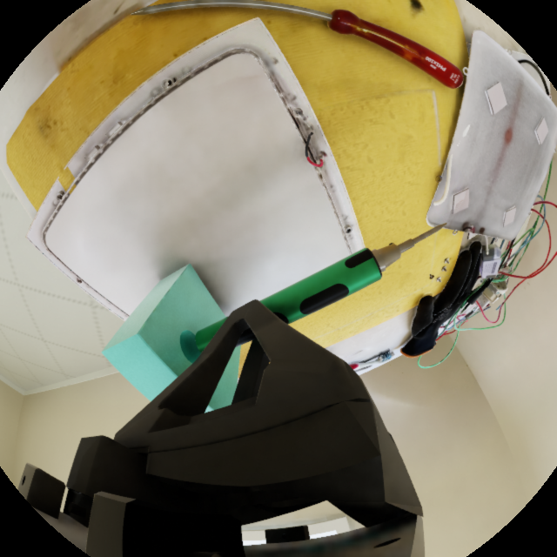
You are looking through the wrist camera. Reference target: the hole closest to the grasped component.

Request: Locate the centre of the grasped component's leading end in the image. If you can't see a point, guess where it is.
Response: (204, 344)
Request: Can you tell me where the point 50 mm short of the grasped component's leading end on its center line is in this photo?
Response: (284, 307)
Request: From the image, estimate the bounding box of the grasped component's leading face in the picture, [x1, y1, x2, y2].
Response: [194, 330, 213, 357]
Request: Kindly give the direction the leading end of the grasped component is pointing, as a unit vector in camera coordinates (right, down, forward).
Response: [-0.87, 0.45, 0.22]
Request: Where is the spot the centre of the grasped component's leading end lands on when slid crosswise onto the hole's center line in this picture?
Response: (198, 344)
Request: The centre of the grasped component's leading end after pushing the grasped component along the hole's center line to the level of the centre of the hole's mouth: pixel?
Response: (197, 346)
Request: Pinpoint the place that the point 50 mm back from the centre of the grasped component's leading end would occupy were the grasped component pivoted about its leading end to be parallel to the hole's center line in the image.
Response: (287, 308)
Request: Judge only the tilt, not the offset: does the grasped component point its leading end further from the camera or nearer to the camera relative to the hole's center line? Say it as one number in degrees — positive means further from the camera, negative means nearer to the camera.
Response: 6
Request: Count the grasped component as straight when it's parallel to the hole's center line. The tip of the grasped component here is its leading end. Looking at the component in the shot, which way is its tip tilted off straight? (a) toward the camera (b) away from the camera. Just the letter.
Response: b
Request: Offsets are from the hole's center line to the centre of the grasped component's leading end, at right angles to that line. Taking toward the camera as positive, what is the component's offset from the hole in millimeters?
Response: -5.9 mm
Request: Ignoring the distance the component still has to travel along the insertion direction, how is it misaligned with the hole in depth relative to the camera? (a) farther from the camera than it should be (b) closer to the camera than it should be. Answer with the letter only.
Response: a
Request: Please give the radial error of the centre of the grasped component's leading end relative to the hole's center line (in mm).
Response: 6.0 mm
